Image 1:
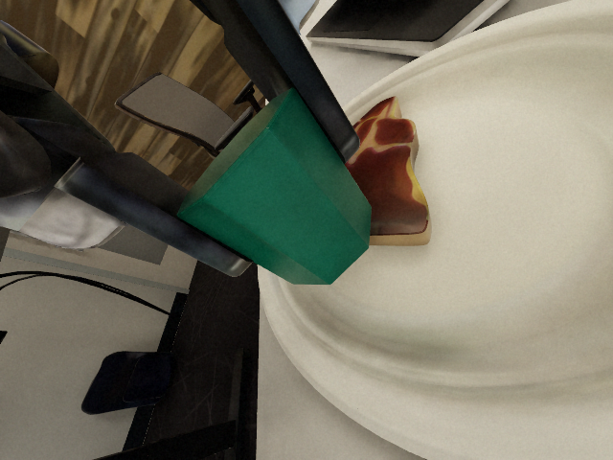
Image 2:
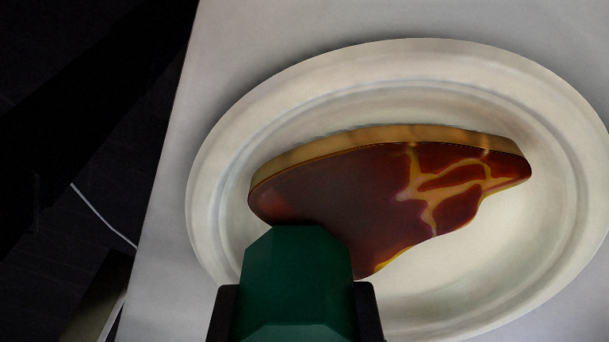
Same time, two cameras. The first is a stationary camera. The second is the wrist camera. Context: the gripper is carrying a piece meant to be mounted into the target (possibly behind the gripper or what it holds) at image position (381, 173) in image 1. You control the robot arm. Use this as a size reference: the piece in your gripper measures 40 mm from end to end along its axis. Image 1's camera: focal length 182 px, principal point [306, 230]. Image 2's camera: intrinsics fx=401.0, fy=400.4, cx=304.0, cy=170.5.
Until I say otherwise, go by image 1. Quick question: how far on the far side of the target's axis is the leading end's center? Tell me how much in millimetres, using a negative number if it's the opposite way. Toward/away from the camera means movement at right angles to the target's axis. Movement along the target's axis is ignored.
-13.5
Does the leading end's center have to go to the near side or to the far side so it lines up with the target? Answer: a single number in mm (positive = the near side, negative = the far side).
-13.5
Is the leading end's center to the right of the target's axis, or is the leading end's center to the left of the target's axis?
Left
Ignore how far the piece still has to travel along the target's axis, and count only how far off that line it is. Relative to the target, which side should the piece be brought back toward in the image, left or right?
Right
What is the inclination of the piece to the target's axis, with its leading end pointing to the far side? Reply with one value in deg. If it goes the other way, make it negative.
-6
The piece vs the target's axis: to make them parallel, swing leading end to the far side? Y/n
Yes
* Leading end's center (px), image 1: [321, 236]
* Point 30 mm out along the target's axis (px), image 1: [348, 105]
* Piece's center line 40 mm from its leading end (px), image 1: [231, 150]
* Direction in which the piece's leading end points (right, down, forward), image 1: [0.60, 0.54, 0.59]
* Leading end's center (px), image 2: [297, 264]
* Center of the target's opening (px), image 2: [389, 242]
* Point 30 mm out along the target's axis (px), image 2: [401, 315]
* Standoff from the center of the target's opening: 6.7 mm
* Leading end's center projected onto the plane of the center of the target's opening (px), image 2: [298, 250]
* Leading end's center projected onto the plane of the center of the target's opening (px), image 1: [331, 243]
